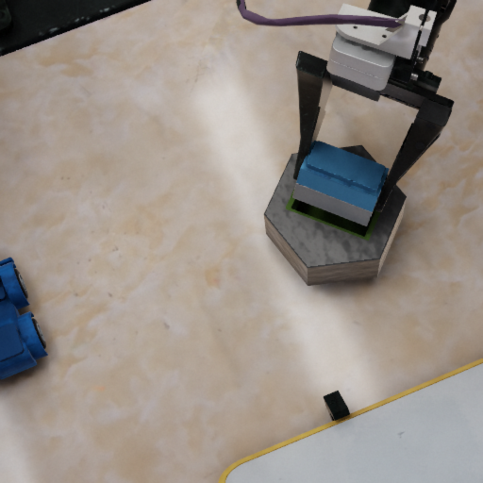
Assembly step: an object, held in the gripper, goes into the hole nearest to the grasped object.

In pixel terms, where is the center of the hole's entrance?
(335, 205)
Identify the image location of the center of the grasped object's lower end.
(335, 198)
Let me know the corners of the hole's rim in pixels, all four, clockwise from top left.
(306, 174), (379, 202), (364, 236), (290, 208)
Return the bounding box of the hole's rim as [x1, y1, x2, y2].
[290, 174, 379, 236]
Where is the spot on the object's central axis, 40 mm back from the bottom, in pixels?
(345, 166)
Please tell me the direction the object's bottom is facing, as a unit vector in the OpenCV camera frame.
[-0.13, 0.57, 0.81]
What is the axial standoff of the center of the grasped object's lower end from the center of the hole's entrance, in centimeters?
1.16 cm
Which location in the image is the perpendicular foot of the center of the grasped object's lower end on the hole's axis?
(335, 199)
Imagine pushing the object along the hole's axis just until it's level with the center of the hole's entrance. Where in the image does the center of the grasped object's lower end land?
(335, 203)
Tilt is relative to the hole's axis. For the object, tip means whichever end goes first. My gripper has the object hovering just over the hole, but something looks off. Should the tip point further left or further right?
Further right.
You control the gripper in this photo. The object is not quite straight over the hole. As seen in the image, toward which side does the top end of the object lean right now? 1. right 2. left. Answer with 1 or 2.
1
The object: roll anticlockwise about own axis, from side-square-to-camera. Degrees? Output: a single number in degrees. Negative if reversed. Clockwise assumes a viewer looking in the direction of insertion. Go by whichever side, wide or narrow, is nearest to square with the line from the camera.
-4
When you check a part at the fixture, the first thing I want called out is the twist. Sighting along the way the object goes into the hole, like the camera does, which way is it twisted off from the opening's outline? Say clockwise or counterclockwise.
counterclockwise
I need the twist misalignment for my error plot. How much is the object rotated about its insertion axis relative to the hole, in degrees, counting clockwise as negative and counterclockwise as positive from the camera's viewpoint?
2°
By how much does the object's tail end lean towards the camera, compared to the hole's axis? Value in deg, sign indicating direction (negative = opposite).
-16
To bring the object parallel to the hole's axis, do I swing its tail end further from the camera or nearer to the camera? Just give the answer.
nearer
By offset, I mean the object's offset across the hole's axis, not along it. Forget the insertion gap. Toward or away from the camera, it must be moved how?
Toward the camera
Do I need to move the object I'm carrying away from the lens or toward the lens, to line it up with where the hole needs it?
I need to move it toward the lens.
